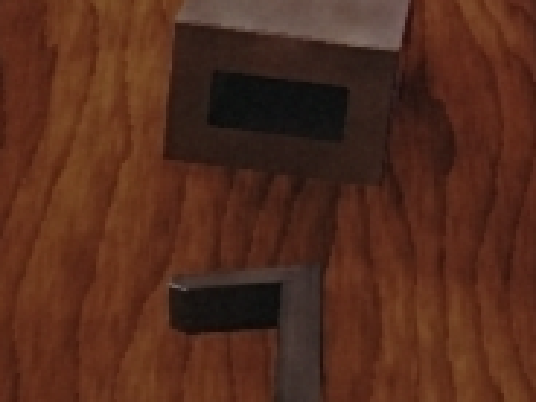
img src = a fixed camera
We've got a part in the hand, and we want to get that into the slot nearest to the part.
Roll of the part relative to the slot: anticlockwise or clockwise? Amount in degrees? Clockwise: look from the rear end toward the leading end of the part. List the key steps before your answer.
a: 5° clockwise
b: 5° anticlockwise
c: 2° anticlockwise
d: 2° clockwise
Across its leading end, its midline runs from (170, 294) to (324, 282)
Matched to the slot, that would run from (170, 288) to (324, 288)
So it's rolled about 5° anticlockwise
Answer: b
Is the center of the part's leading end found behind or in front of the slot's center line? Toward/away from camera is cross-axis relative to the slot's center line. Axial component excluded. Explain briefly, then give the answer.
Leading end at (248, 288), slot at (277, 106)
Gap along the axis ≈ 32.2 mm
Pushed straight in, it lands at (311, 94)
Its miss has a component of 21.8 px toward the viewer
Scale that way ≈ 7.37 px/mm
Offset = 21.8 / 7.37 = 3.0 mm
Answer: in front
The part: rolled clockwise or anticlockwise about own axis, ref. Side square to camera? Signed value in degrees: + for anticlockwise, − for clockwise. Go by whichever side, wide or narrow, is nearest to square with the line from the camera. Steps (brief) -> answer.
Across its leading end, its midline runs from (170, 294) to (324, 282)
Square to the camera, that would run from (170, 288) to (324, 288)
So it's rolled about 5° anticlockwise
Answer: 5
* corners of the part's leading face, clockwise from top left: (169, 271), (324, 259), (324, 305), (170, 317)
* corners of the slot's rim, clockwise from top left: (212, 70), (348, 87), (341, 142), (207, 125)
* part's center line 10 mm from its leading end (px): (239, 375)
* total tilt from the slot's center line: 9°
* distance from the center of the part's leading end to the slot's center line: 4.4 mm
